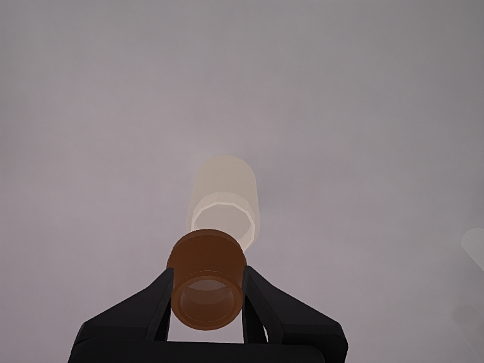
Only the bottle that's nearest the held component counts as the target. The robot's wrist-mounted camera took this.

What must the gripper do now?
Swing the held component's rear end 4° to the left, pivoting on its leading end. Shift the held component 0.7 cm to the right and 1.3 cm toward the viewer. Then slide it straight on.

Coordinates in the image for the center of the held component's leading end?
(207, 260)

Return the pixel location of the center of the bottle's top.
(222, 230)

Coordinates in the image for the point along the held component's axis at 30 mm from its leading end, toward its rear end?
(207, 298)

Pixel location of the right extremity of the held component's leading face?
(243, 262)

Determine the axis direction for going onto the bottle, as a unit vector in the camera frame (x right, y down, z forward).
[-0.01, -0.40, 0.92]

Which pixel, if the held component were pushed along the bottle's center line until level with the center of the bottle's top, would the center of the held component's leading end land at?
(208, 249)
